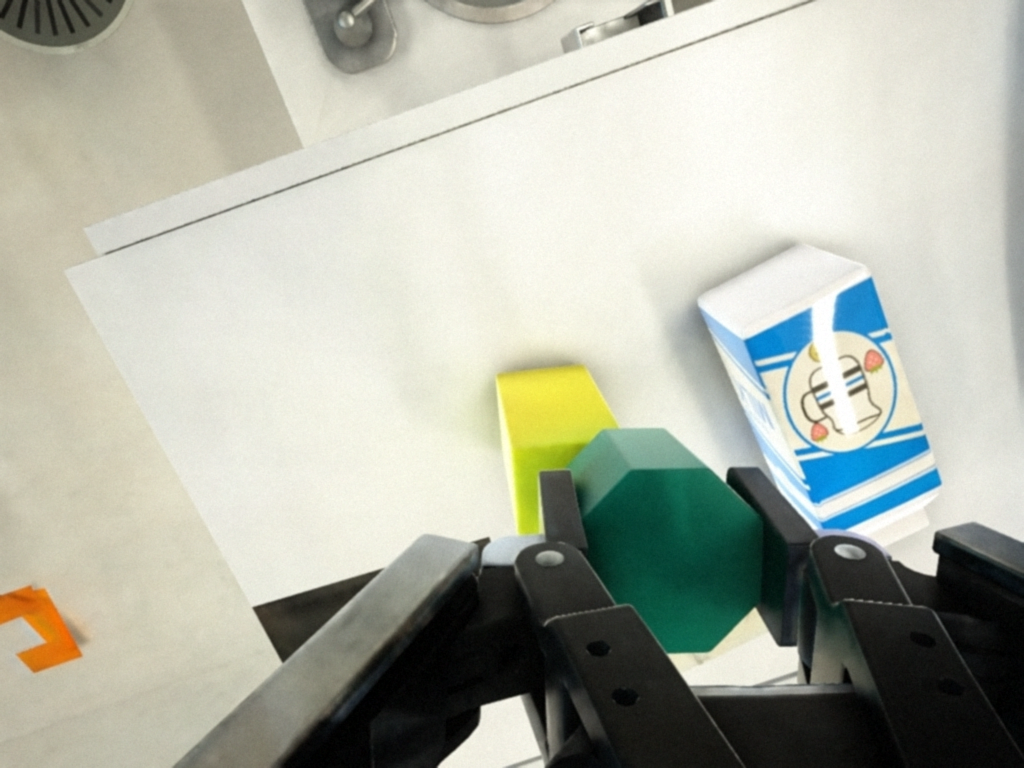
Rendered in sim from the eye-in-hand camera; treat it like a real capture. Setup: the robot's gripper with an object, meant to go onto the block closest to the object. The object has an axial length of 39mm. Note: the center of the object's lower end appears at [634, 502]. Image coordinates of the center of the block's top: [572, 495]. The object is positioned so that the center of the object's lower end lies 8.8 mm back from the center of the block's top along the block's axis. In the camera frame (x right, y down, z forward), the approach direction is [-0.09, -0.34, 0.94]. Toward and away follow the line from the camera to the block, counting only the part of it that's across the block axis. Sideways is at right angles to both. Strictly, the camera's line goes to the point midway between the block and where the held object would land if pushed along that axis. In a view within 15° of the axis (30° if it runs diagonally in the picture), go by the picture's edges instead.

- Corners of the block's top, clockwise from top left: [510, 450], [628, 437], [630, 537], [519, 550]
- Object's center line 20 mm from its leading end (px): [651, 529]
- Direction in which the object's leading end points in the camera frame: [-0.02, -0.14, 0.99]
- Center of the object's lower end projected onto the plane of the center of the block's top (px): [626, 485]
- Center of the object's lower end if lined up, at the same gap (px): [578, 512]
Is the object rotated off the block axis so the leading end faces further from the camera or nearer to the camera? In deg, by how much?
13° further
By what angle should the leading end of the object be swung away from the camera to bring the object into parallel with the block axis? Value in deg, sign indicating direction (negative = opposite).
-13
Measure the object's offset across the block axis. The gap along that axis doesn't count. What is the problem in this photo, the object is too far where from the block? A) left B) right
B
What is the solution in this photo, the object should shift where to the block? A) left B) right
A
